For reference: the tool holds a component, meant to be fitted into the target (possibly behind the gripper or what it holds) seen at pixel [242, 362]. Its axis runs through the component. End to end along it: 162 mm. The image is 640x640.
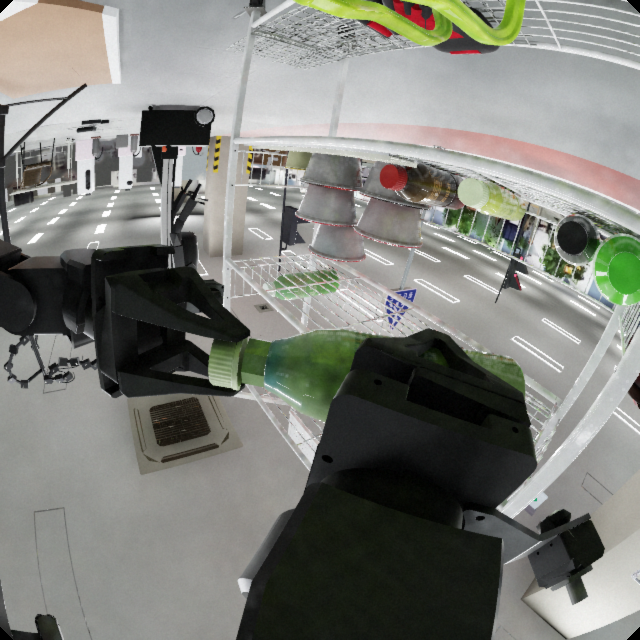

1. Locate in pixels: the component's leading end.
(247, 359)
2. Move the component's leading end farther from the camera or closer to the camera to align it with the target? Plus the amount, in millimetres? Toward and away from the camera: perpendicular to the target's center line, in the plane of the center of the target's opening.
Hard to tell from this view: somewhere between 8.0 mm closer and 7.0 mm farther. I'd look again from closer, or from another side.
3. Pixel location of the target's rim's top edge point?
(245, 337)
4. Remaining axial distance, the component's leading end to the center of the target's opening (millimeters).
3.2 mm
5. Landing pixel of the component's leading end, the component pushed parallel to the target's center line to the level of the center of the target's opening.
(242, 359)
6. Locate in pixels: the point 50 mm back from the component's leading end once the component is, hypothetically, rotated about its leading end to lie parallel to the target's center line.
(336, 371)
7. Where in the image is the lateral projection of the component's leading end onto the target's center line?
(247, 362)
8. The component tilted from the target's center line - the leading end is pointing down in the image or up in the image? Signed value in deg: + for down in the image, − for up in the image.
-2.8
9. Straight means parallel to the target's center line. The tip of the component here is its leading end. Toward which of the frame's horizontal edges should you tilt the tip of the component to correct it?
Toward the bottom edge
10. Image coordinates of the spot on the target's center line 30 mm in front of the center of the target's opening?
(294, 369)
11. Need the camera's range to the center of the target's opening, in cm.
17.4 cm
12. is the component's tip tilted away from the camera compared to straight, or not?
yes
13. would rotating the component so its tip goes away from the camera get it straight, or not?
no
